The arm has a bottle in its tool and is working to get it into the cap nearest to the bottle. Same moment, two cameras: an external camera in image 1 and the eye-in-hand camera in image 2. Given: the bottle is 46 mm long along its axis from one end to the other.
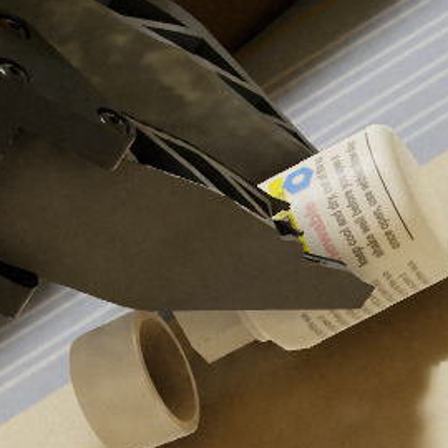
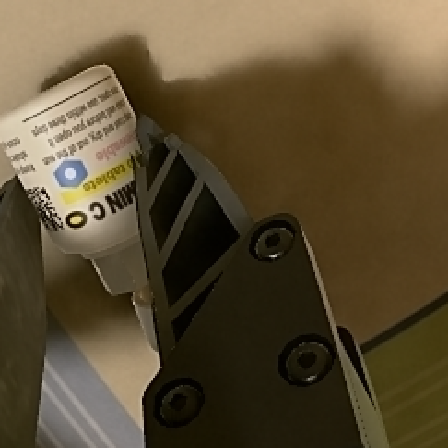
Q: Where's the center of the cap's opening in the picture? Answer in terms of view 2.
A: (179, 282)
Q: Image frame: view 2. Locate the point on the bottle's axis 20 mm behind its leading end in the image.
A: (102, 195)
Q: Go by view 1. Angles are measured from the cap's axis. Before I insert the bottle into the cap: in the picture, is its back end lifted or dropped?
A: Lifted
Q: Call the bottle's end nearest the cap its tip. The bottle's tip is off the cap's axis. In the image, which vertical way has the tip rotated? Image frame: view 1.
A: Down
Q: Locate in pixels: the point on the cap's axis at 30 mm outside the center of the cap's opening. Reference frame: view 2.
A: (139, 160)
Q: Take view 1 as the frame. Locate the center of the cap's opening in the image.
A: (167, 369)
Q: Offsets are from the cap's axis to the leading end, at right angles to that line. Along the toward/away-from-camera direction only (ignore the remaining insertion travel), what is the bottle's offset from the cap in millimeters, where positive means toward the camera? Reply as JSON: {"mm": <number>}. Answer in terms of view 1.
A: {"mm": -3.6}
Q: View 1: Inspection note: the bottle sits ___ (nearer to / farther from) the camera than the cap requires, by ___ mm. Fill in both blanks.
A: Farther from, 3.6 mm
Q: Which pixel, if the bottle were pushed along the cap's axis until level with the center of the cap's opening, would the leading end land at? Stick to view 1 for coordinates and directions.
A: (158, 328)
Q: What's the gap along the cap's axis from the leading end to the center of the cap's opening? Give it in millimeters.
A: 5.7 mm
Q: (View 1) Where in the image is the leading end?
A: (187, 316)
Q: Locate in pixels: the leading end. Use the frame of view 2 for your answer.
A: (141, 274)
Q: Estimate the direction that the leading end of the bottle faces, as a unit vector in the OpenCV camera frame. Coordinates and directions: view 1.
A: [-0.87, 0.45, 0.20]
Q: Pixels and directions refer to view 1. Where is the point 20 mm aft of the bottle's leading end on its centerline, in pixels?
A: (289, 263)
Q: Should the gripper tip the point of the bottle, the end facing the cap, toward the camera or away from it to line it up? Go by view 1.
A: Away from it
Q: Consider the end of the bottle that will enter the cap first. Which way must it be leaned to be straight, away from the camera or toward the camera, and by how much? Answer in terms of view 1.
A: Away from the camera, 6°
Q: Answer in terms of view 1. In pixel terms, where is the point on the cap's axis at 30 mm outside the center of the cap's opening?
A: (323, 304)
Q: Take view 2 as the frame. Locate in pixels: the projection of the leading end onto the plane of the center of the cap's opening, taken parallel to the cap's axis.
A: (149, 296)
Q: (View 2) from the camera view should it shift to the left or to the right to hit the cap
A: to the right
